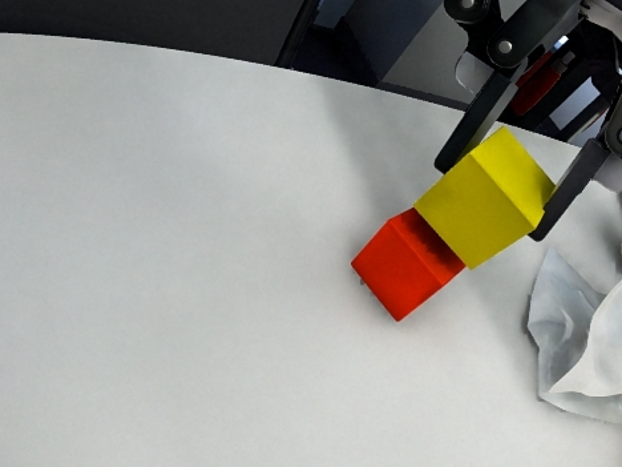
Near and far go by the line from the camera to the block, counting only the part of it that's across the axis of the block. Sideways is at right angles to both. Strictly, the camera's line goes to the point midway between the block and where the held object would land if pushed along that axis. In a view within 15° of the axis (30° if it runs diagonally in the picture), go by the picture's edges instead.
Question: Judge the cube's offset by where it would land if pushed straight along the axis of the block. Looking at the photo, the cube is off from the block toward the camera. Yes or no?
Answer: No
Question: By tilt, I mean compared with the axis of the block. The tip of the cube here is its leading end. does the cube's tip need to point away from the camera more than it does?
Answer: no
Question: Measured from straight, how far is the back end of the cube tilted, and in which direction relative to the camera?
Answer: 5°, toward the camera
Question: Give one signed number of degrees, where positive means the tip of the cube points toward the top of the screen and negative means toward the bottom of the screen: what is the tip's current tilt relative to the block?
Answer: 3
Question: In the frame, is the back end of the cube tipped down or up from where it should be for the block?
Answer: down
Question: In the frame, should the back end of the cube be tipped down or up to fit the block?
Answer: up
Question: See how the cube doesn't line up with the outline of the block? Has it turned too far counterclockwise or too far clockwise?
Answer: counterclockwise
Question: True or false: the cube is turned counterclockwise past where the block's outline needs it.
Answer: True
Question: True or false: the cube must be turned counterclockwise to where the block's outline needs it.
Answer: False
